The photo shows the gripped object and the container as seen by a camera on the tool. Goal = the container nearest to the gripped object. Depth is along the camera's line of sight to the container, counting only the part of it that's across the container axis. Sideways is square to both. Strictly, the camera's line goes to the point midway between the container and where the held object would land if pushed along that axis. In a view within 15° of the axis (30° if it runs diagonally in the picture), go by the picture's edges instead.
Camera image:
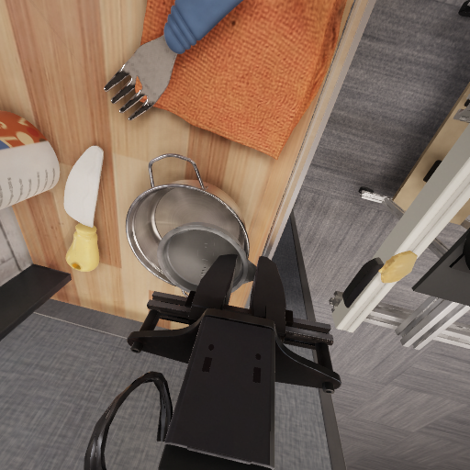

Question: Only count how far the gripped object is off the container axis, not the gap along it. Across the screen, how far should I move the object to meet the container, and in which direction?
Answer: 16.5 mm to the left
